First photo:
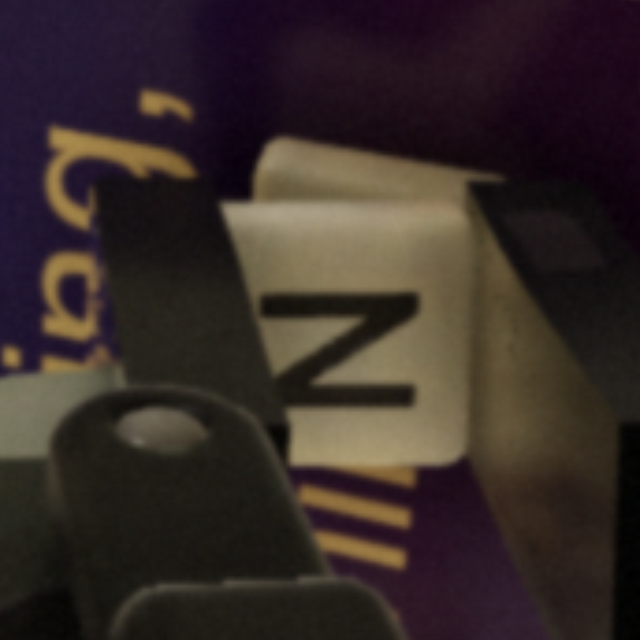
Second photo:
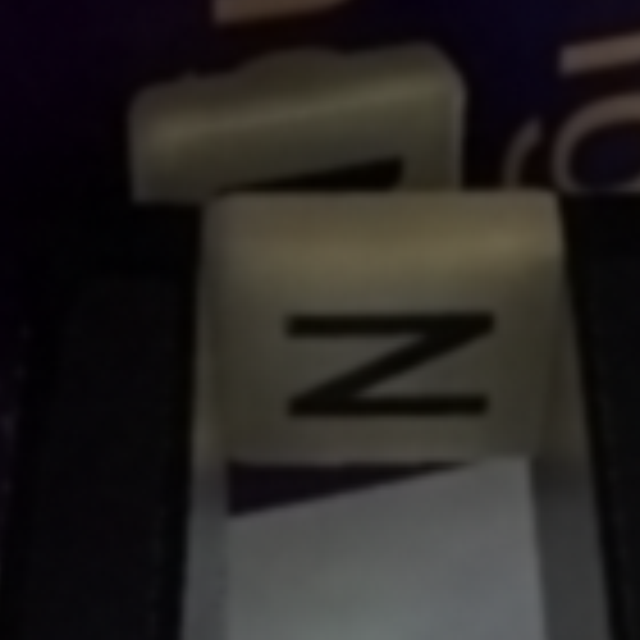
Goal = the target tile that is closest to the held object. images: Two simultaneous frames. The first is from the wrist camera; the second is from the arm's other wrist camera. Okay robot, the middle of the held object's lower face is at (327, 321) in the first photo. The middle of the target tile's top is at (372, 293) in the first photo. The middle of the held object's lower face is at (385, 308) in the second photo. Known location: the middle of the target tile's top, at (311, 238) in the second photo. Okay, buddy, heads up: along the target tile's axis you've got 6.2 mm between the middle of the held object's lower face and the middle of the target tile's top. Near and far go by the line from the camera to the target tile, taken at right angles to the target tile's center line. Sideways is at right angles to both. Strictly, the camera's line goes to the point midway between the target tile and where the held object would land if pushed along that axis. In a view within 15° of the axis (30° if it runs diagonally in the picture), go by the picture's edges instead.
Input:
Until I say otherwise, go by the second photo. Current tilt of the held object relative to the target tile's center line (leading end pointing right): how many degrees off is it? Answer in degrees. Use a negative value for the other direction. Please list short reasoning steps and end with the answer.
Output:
Leading end at (385, 308)
10 mm back along its center line: (390, 448)
If it were straight, that would be at (453, 417)
The difference has a component of 70.6 px left
At about 19.13 px/mm, that's 70.6 / 19.13 = 3.7 mm
Its back end leans asin(3.7 / 10) = 22° that way, so its leading end points right
=> +22
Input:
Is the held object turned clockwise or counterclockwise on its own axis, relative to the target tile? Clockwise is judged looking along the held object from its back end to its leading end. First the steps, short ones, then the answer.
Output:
Across its leading end, its midline runs from (213, 309) to (556, 304)
Matched to the target tile, that would run from (213, 303) to (555, 310)
So it's rolled about 3° counterclockwise
=> counterclockwise
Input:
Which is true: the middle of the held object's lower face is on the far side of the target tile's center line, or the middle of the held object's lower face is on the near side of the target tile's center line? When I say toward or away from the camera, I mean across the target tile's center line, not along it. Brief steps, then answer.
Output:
The second photo: leading end at (385, 308), target tile at (311, 238)
The first photo: leading end at (327, 321), target tile at (372, 293)
Let g be the gap along the axis, d the offset away from the second photo's camera, and s the offset to the right in the second photo
s ≈ 1.5 mm
In the second photo it looks 5.5 mm out along the axis: 0.64 g + 0.77 d - 0.01 s = 5.5
In the first photo it looks 3.0 mm out along the axis: 0.59 g - 0.67 d + 0.45 s = 3.0
Solving: g = 6.2 mm, d = 2.0 mm
=> far side
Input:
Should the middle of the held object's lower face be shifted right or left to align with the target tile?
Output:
left
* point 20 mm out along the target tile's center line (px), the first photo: (322, 461)
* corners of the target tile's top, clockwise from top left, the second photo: (142, 124), (473, 69), (459, 333), (156, 395)
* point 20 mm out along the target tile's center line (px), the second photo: (441, 454)
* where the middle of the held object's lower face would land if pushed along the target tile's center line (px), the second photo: (348, 248)
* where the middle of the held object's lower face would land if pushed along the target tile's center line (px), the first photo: (343, 273)
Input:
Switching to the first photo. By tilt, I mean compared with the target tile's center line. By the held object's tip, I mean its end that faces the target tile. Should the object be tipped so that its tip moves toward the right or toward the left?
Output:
Its tip should move toward the right.
